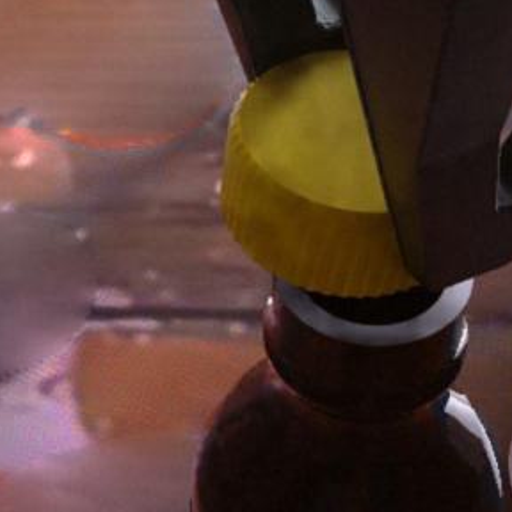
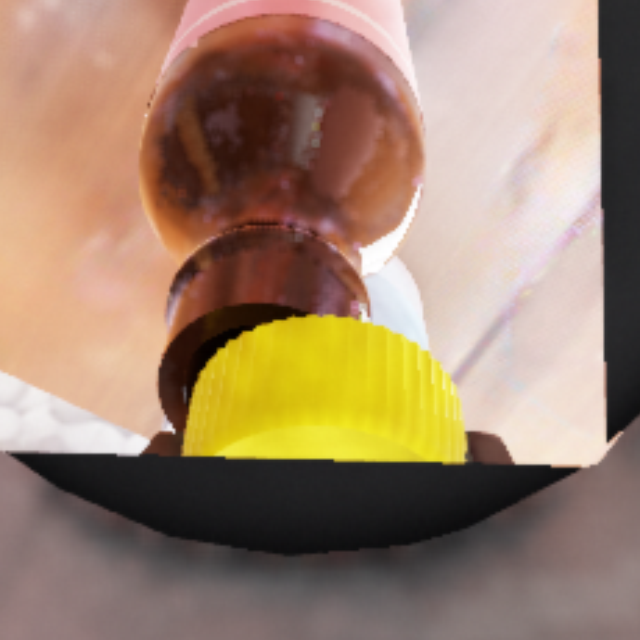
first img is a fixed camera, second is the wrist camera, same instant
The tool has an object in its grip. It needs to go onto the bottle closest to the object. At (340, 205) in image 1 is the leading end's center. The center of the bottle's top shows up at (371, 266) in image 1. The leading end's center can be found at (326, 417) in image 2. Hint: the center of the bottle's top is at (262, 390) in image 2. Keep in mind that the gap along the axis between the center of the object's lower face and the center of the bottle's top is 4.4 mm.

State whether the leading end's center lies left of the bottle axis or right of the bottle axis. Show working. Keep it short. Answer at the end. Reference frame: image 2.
Leading end at (326, 417), bottle at (262, 390)
Gap along the axis ≈ 4.4 mm
Pushed straight on, it lands at (326, 391)
Its miss has a component of 64.0 px right
Scale that way ≈ 8.38 px/mm
Offset = 64.0 / 8.38 = 7.6 mm
=> Right
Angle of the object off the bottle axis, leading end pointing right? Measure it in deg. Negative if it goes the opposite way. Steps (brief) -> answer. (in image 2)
Leading end at (326, 417)
10 mm back along its center line: (323, 491)
If it were straight, that would be at (325, 484)
The difference has a component of 1.8 px left
At about 9.43 px/mm, that's 1.8 / 9.43 = 0.2 mm
Its tail end leans asin(0.2 / 10) = 1° that way, so its leading end points right
=> 1
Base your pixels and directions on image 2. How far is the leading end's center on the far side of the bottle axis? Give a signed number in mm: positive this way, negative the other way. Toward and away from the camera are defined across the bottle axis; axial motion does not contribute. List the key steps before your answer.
Image 2: leading end at (326, 417), bottle at (262, 390)
Image 1: leading end at (340, 205), bottle at (371, 266)
Let g be the gap along the axis, d the offset away from image 2's camera, and s the offset to the right in image 2
s ≈ 7.6 mm
In image 2 it looks 2.3 mm out along the axis: 0.66 g + 0.75 d - 0.03 s = 2.3
In image 1 it looks -4.7 mm across the axis (right is positive): 0.81 d - 0.58 s = -4.7
Solving: g = 4.2 mm, d = -0.4 mm
=> -0.4
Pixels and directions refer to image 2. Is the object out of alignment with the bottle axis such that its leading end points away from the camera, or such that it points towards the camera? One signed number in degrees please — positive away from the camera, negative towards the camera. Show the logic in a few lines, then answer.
If it were straight, the object would be seen about 42° from end-on
It's seen about 48° from end-on
Its tail end leans 48 - 42 = 6° away from the camera, so its leading end points towards the camera
=> -6
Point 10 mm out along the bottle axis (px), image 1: (377, 214)
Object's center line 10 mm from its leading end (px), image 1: (353, 150)
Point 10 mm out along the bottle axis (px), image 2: (256, 452)
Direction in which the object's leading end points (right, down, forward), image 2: [0.06, -0.47, 0.88]
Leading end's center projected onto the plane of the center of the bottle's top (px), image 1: (338, 228)
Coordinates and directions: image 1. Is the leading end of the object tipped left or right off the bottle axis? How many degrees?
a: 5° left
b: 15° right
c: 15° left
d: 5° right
a
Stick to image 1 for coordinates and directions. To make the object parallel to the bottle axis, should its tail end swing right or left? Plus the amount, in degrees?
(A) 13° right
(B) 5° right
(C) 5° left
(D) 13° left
C
